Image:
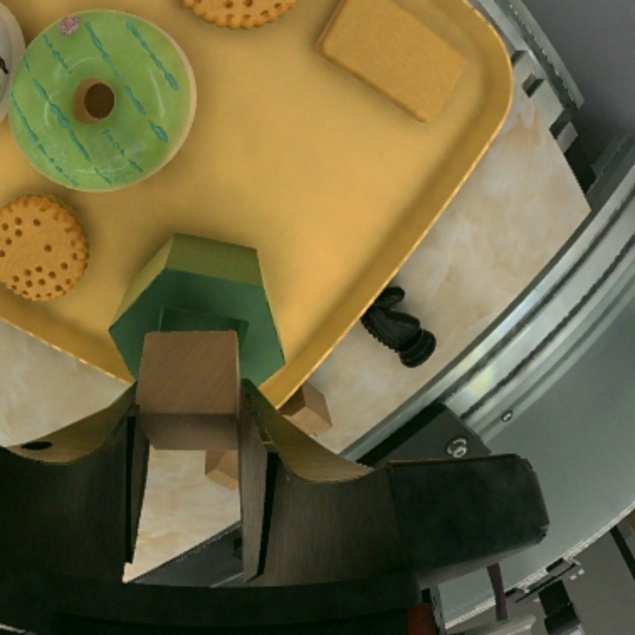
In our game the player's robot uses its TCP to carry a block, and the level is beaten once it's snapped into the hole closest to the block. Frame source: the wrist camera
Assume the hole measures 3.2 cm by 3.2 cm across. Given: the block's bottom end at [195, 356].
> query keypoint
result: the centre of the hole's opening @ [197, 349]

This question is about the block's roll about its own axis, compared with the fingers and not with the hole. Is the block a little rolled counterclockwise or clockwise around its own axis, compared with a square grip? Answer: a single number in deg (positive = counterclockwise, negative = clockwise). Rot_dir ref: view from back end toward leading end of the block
8
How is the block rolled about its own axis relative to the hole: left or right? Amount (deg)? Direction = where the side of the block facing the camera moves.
Left, 16 deg
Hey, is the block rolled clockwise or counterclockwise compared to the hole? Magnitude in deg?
Counterclockwise, 16 deg
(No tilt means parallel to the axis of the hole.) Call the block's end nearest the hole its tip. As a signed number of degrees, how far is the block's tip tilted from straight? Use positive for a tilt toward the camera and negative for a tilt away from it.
+21°
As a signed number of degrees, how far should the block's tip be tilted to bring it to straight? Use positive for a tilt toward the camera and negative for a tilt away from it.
-21°
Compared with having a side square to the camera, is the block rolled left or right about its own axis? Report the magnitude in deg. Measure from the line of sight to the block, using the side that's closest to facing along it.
Left, 9 deg
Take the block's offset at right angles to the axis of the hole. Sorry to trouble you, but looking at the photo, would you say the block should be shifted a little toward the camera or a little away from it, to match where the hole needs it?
away
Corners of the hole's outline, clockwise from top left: [162, 304], [250, 321], [229, 388], [150, 373]
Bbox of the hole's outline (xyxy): [150, 304, 250, 388]
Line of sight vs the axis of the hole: 35 deg
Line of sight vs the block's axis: 56 deg
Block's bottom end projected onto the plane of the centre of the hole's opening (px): [197, 339]
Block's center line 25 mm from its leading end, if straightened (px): [190, 404]
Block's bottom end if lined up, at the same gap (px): [196, 366]
